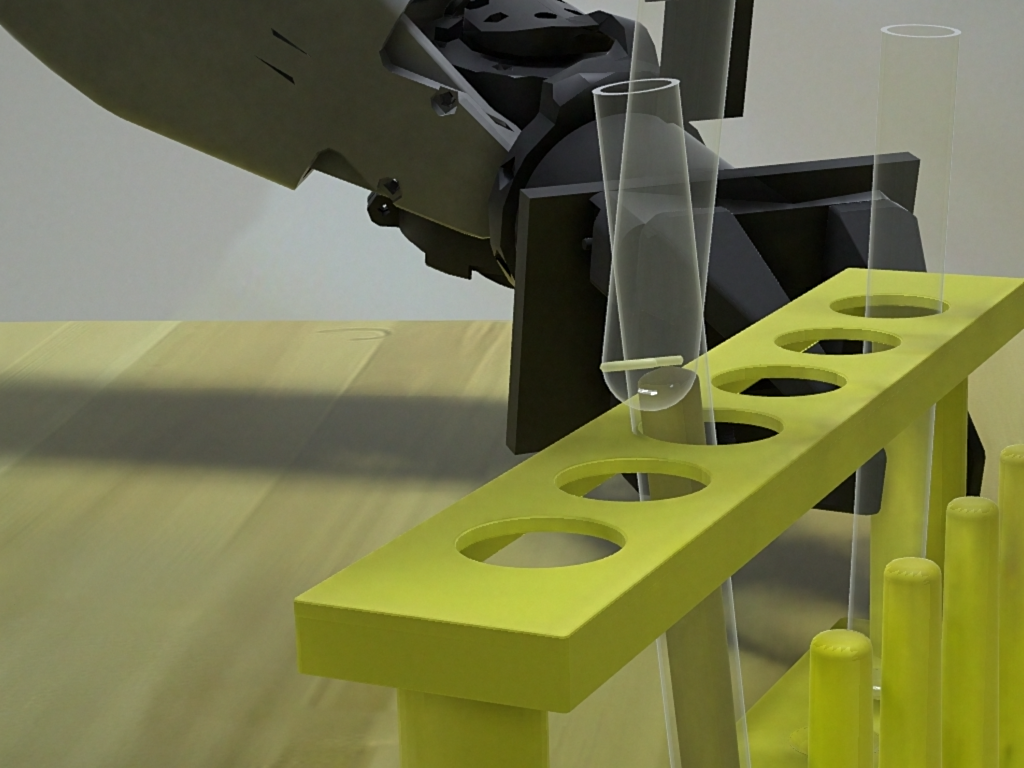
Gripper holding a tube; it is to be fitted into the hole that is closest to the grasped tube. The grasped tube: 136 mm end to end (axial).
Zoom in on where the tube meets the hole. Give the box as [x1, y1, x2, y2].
[320, 50, 900, 630]
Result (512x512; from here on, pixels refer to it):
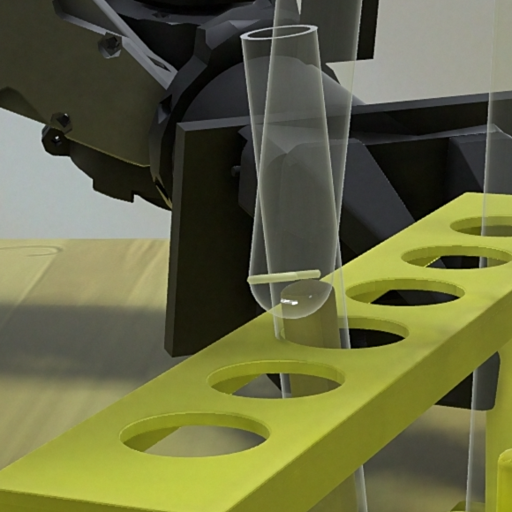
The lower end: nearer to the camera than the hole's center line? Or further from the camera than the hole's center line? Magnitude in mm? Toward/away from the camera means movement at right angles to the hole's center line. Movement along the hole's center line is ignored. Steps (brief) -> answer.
Lower end at (287, 318), hole at (276, 379)
Gap along the axis ≈ 10.0 mm
Pushed straight in, it lands at (287, 376)
Its miss has a component of 3.1 px further from the camera
Scale that way ≈ 1.7 px/mm
Offset = 3.1 / 1.7 = 1.8 mm
Answer: 1.8 mm further
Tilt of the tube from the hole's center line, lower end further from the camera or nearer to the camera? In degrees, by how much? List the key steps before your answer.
If it were straight, the tube would be seen about 75° from end-on
It's seen about 84° from end-on
Its upper end leans 84 - 75 = 9° further from the camera, so its lower end points nearer to the camera
Answer: 9 degrees nearer
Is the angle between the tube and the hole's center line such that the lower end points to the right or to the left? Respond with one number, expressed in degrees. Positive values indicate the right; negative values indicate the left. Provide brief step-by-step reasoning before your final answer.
Lower end at (287, 318)
50 mm back along its center line: (317, 15)
If it were straight, that would be at (285, 16)
The difference has a component of 32.1 px to the right
At about 6.19 px/mm, that's 32.1 / 6.19 = 5.2 mm
Its upper end leans asin(5.2 / 50) = 6° that way, so its lower end points to the left
Answer: -6
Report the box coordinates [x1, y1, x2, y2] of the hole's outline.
[207, 360, 345, 399]
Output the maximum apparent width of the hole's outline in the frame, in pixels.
138
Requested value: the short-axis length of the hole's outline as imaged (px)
39
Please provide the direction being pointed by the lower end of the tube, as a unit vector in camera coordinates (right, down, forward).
[-0.09, 0.99, 0.10]
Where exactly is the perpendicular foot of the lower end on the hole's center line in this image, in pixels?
(275, 321)
